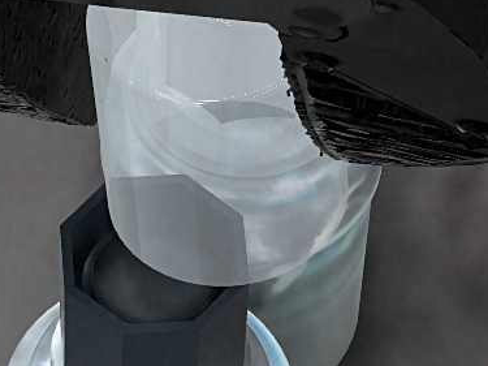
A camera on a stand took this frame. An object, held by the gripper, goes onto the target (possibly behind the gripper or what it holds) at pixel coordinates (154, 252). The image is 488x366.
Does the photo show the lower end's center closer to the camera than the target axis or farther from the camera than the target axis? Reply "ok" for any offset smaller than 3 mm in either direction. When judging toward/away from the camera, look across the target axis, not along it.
farther
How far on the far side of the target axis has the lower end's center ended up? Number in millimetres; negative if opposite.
7.0
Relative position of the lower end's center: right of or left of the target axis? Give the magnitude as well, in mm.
right, 9.2 mm
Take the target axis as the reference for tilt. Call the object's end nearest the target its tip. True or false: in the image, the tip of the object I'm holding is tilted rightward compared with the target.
True
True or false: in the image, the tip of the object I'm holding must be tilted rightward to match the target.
False
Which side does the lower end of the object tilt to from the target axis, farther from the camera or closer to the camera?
closer
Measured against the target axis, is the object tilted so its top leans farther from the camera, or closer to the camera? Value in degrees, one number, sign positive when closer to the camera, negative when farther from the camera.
-6
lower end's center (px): (227, 191)
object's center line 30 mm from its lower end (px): (214, 37)
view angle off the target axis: 32°
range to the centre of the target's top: 53.7 cm
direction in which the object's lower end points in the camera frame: [0.08, 0.62, 0.78]
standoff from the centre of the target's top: 4.6 mm
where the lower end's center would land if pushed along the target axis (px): (226, 211)
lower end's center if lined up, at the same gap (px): (154, 233)
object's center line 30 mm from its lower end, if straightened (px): (235, 58)
